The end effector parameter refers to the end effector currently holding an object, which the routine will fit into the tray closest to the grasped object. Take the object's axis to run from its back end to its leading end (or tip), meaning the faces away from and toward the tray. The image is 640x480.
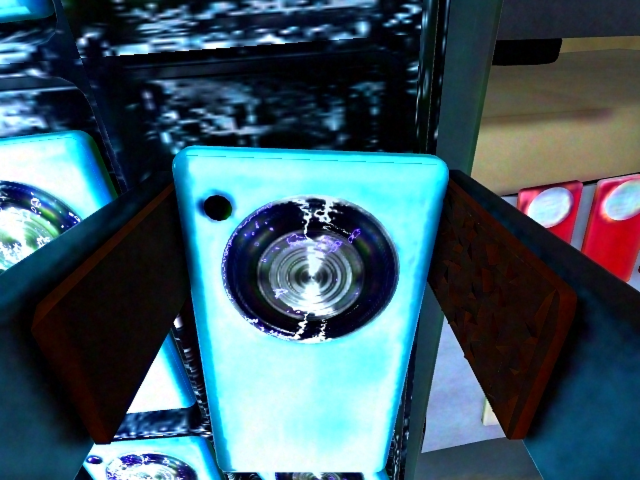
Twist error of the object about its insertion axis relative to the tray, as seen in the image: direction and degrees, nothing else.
clockwise 6°

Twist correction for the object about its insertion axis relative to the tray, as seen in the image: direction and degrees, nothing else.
counterclockwise 6°

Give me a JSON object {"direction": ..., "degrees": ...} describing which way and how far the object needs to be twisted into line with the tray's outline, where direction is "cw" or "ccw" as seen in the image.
{"direction": "ccw", "degrees": 6}

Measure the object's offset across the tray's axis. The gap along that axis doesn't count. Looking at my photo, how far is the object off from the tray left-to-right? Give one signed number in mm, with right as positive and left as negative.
+6.5 mm

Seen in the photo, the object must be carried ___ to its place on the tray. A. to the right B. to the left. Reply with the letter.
B

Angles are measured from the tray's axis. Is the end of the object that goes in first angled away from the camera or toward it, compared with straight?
away

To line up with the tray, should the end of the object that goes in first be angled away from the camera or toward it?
toward

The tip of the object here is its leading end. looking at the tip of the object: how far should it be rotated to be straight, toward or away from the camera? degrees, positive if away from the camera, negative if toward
-2°

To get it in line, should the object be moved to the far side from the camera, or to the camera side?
To the camera side, 5.5 mm.
